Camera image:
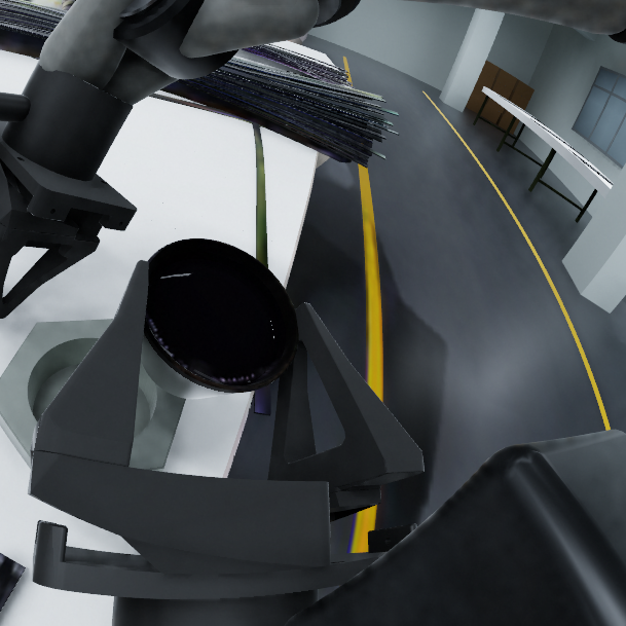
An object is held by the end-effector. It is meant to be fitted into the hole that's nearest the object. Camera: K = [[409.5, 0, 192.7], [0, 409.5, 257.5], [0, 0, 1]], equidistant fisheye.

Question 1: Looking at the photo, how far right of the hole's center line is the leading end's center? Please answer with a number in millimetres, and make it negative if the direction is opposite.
39
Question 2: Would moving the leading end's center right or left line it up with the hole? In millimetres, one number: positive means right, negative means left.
-39
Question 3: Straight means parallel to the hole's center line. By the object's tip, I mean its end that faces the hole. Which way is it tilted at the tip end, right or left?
left
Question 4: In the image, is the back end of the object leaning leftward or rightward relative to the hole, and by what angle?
Rightward, 9.7°
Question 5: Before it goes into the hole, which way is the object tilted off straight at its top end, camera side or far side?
Camera side
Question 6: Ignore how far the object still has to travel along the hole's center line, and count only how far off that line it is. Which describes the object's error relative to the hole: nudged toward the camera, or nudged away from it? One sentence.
It's nudged away from the camera.
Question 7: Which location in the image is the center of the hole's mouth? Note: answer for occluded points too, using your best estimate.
(92, 389)
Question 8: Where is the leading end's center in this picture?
(186, 353)
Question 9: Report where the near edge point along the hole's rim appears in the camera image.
(77, 448)
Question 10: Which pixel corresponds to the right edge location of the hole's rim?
(156, 403)
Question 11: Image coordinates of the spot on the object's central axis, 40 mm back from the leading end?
(223, 307)
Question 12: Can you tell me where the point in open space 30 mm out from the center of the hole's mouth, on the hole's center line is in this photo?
(93, 354)
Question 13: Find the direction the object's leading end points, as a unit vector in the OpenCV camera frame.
[-0.36, 0.61, 0.71]
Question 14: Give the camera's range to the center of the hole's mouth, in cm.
19.9 cm
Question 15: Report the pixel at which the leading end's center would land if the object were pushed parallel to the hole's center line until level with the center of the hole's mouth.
(175, 384)
